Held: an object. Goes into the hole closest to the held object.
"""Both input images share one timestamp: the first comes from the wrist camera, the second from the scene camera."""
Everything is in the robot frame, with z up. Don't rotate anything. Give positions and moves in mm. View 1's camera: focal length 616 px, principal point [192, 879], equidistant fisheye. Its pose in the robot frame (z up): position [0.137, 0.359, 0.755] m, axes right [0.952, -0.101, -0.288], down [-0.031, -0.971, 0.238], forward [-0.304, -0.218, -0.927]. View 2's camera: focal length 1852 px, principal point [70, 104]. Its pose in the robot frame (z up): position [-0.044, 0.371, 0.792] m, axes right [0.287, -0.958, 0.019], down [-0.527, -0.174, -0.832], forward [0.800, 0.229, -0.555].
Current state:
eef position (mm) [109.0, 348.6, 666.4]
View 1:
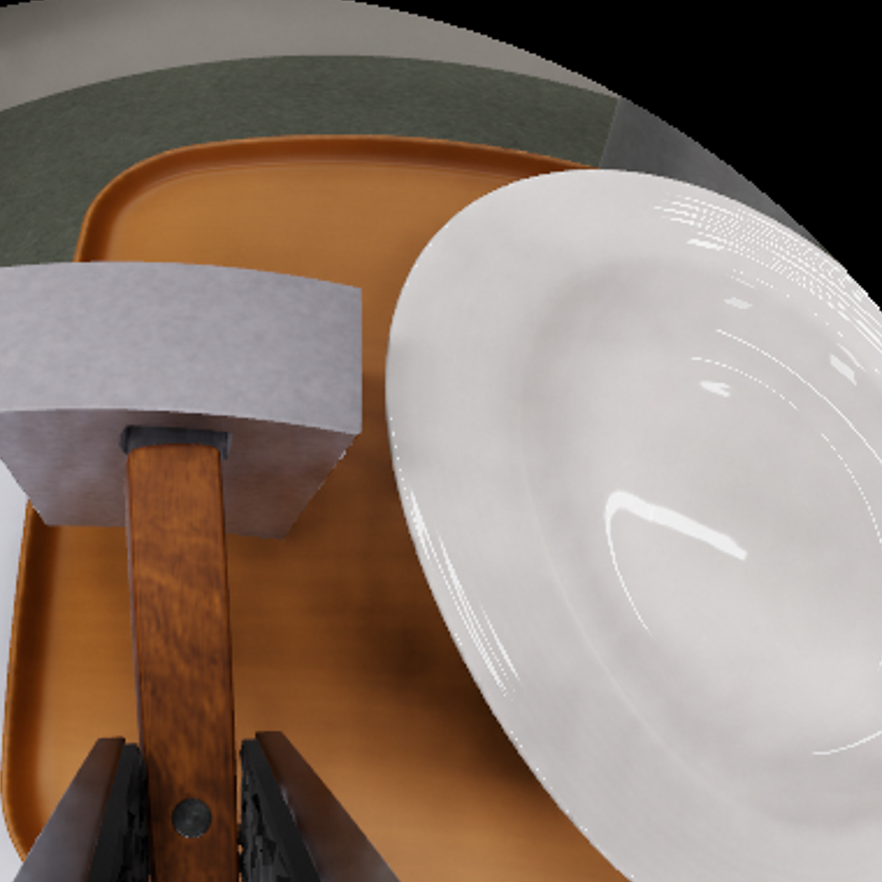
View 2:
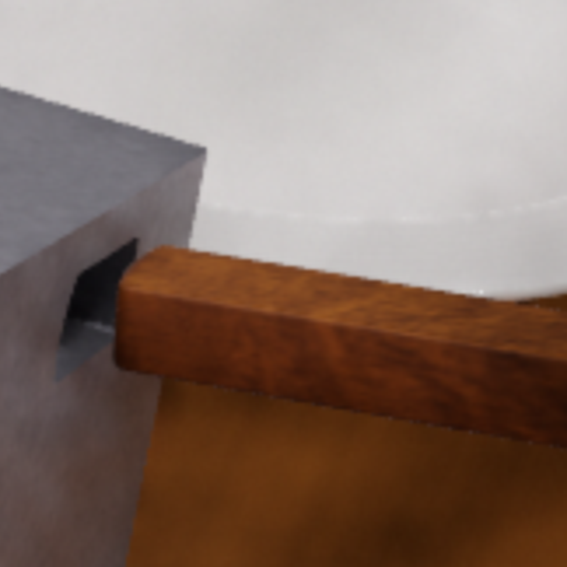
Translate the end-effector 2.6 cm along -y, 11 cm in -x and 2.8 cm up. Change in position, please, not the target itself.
[-110.0, -26.0, 28.0]
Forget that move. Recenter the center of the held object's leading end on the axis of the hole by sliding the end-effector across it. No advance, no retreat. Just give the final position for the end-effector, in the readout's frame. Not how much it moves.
[108.7, 348.6, 664.5]
